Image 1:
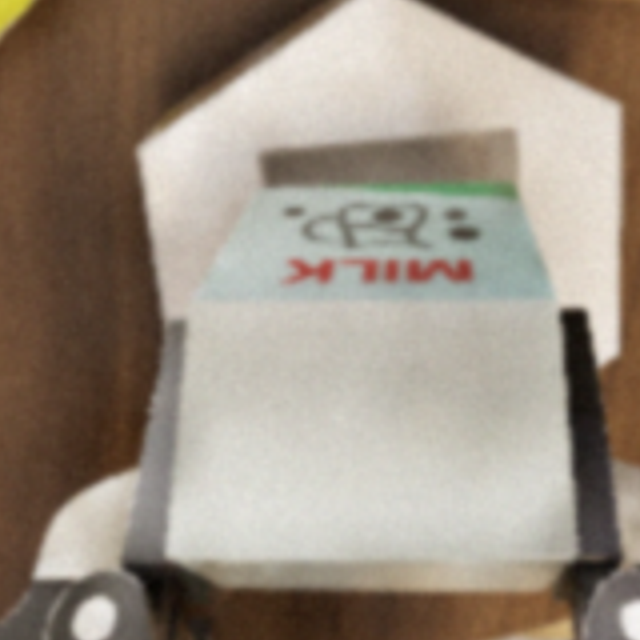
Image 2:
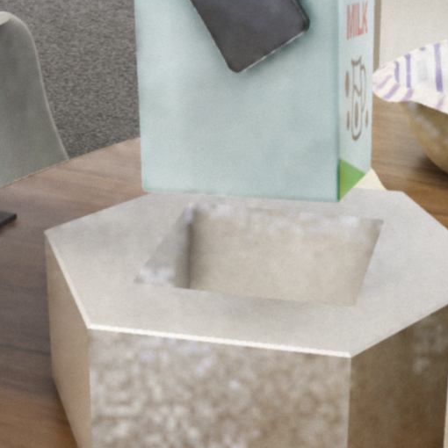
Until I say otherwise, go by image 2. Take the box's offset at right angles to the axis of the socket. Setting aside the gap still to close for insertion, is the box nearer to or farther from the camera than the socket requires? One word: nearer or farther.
farther
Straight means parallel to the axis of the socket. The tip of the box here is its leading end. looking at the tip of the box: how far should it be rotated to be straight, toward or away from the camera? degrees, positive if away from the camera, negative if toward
+10.3°
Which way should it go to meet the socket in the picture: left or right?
Right
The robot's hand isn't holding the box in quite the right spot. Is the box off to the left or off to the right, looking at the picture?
It's off to the left.
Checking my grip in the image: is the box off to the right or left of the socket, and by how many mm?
Left, 1.1 mm
